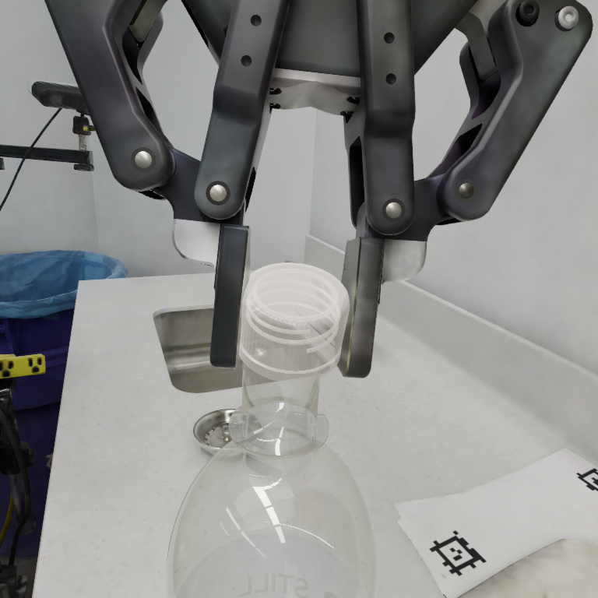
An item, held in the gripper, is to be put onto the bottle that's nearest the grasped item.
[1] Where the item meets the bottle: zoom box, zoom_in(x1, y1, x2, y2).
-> zoom_in(100, 260, 360, 520)
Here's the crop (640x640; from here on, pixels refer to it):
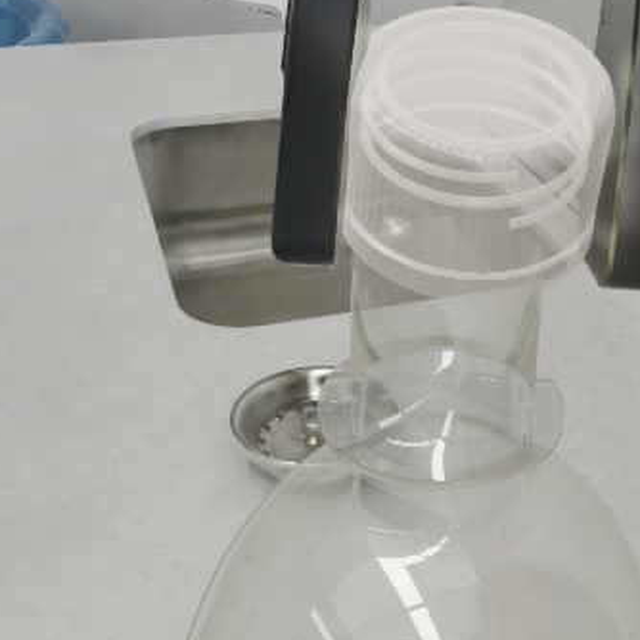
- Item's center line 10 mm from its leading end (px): (474,141)
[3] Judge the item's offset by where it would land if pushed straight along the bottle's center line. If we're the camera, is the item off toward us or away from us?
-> away from us
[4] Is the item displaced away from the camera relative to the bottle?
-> Yes
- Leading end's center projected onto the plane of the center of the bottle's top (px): (458,387)
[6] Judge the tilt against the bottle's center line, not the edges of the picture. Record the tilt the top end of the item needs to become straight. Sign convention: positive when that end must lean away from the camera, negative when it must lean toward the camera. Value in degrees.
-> 17.5°
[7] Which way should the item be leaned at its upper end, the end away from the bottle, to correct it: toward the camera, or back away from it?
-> Back away from it
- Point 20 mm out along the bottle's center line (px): (448,248)
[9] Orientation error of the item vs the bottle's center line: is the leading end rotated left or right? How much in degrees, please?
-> 3.2° left
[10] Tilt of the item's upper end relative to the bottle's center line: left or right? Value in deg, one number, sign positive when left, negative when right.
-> -3.2
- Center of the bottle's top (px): (442,390)
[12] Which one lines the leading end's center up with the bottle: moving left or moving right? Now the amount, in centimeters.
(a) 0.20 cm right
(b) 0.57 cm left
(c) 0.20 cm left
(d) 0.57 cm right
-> c
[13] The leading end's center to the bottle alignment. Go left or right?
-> Left
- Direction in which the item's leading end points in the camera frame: [-0.11, 0.80, 0.59]
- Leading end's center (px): (466,206)
